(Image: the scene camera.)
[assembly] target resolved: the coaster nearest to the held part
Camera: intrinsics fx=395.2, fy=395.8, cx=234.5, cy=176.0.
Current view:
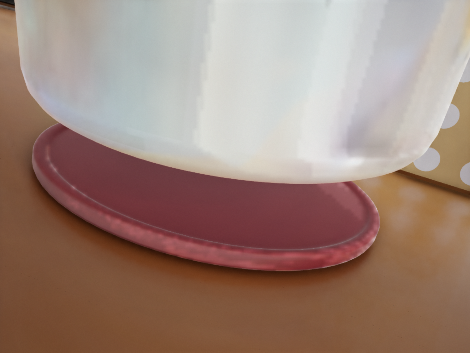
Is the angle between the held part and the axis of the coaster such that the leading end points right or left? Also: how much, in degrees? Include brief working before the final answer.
Leading end at (232, 101)
20 mm back along its center line: (246, 13)
If it were straight, that would be at (253, 14)
The difference has a component of 7.1 px left
At about 4.51 px/mm, that's 7.1 / 4.51 = 1.6 mm
Its tail end leans asin(1.6 / 20) = 5° that way, so its leading end points right
Final answer: Right, 5°
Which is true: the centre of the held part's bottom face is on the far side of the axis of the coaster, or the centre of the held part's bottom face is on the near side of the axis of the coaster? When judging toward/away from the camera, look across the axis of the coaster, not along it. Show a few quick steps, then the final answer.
Leading end at (232, 101), coaster at (216, 162)
Gap along the axis ≈ 18.3 mm
Pushed straight on, it lands at (216, 171)
Its miss has a component of 8.3 px to the near side
Scale that way ≈ 1.22 px/mm
Offset = 8.3 / 1.22 = 6.8 mm
Final answer: Near side
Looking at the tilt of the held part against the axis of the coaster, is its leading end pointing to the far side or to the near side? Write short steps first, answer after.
If it were straight, the held part would be seen about 81° from end-on
It's seen about 74° from end-on
Its tail end leans 81 - 74 = 7° to the near side, so its leading end points to the far side
Final answer: Far side
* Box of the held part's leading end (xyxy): [34, 58, 417, 190]
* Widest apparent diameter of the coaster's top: 356 px
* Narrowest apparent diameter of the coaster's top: 121 px
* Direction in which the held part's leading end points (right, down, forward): [-0.15, 0.88, 0.45]
